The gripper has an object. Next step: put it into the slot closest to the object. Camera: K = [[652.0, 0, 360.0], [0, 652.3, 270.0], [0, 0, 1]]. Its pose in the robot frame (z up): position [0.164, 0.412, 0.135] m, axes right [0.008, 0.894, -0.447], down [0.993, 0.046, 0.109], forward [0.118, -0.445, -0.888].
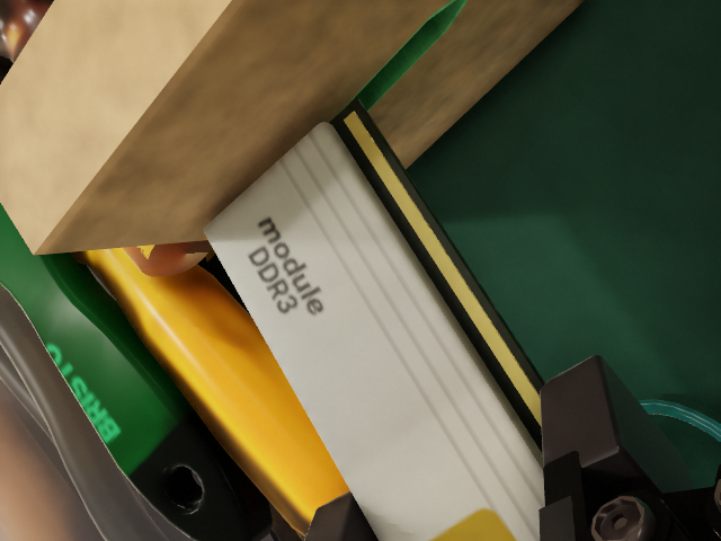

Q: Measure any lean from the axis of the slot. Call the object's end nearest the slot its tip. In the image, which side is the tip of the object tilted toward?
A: Right

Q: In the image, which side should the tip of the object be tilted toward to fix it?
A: Left

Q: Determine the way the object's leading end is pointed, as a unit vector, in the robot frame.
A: [-0.81, -0.58, -0.03]

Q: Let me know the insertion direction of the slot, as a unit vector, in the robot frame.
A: [-0.76, -0.65, 0.00]

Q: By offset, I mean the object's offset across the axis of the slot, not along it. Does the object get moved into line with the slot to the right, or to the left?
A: right

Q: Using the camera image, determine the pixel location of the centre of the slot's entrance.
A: (387, 77)

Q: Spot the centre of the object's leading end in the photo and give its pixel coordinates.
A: (279, 167)

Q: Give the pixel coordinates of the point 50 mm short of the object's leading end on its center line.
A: (469, 478)

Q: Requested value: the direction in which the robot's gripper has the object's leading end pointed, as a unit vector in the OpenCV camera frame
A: [-0.51, -0.84, 0.19]

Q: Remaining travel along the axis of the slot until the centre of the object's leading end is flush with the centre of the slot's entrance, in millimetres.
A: 2 mm

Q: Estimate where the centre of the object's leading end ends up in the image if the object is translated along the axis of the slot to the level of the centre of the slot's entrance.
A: (270, 155)

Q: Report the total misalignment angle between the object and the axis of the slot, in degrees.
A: 5°
